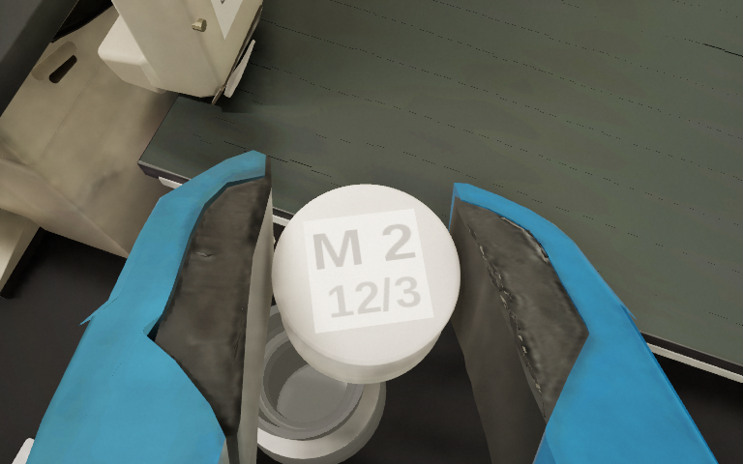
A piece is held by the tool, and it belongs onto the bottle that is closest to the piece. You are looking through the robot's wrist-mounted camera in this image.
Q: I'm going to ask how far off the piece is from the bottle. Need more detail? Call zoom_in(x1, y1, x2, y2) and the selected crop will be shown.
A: zoom_in(130, 54, 540, 464)
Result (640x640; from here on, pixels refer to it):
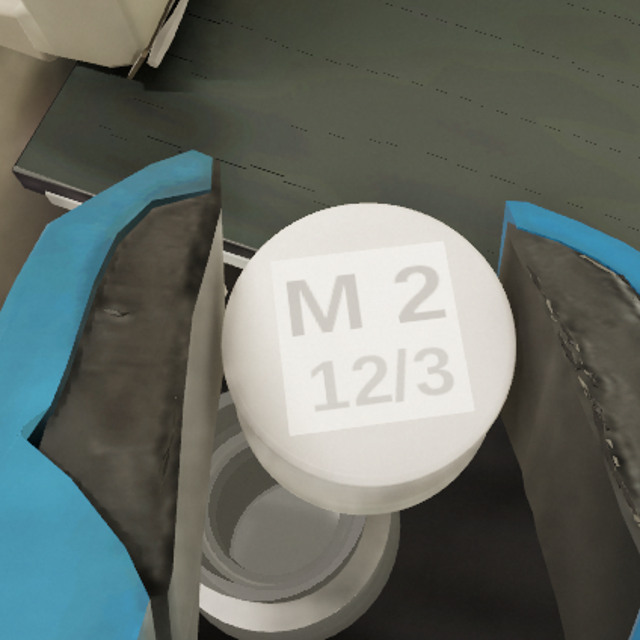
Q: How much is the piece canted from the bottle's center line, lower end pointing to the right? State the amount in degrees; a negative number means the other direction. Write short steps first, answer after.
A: Lower end at (364, 382)
20 mm back along its center line: (368, 348)
If it were straight, that would be at (368, 347)
The difference has a component of 0.5 px to the right
At about 7.13 px/mm, that's 0.5 / 7.13 = 0.1 mm
Its tail end leans asin(0.1 / 20) = 0° that way
Answer: 0
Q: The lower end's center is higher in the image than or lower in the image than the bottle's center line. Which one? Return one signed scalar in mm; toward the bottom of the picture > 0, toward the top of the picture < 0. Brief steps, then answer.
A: Lower end at (364, 382), bottle at (263, 487)
Gap along the axis ≈ 9.1 mm
Pushed straight on, it lands at (363, 396)
Its miss has a component of 92.2 px toward the top of the picture
Scale that way ≈ 5.97 px/mm
Offset = 92.2 / 5.97 = 15.4 mm
Answer: -15.4
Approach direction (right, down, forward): [-0.04, 0.36, 0.93]
